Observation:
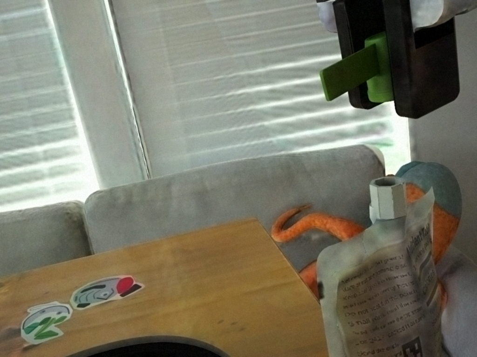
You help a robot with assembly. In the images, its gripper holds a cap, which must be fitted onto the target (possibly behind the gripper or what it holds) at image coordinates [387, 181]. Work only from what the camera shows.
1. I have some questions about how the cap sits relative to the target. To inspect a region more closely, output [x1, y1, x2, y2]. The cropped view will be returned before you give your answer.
[227, 0, 477, 250]
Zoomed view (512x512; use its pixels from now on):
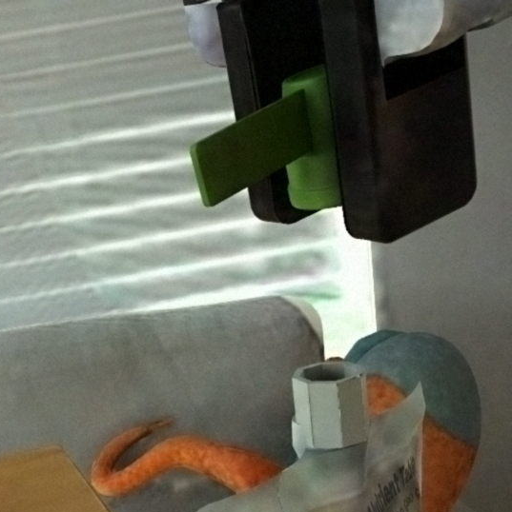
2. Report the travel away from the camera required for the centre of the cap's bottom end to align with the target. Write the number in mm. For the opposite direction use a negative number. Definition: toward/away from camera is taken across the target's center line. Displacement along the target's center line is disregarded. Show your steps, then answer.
Leading end at (348, 191), target at (328, 372)
Gap along the axis ≈ 31.5 mm
Pushed straight on, it lands at (361, 373)
Its miss has a component of 3.6 px towards the camera
Scale that way ≈ 1.86 px/mm
Offset = 3.6 / 1.86 = 1.9 mm
So: +1.9
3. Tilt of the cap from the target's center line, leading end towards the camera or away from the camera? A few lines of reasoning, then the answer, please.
If it were straight, the cap would be seen about 82° from end-on
It's seen about 76° from end-on
Its top leans 82 - 76 = 6° towards the camera, so its leading end points away from the camera
So: Away
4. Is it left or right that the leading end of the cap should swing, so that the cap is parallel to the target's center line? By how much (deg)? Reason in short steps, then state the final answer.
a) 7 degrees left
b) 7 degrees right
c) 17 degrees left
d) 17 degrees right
Leading end at (348, 191)
20 mm back along its center line: (322, 68)
If it were straight, that would be at (339, 63)
The difference has a component of 17.4 px left
At about 6.85 px/mm, that's 17.4 / 6.85 = 2.5 mm
Its top leans asin(2.5 / 20) = 7° that way, so its leading end points right
So: a
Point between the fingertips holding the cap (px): (359, 211)
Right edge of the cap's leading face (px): (408, 176)
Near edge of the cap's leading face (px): (351, 205)
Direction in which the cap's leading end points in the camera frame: [0.32, 0.89, 0.32]
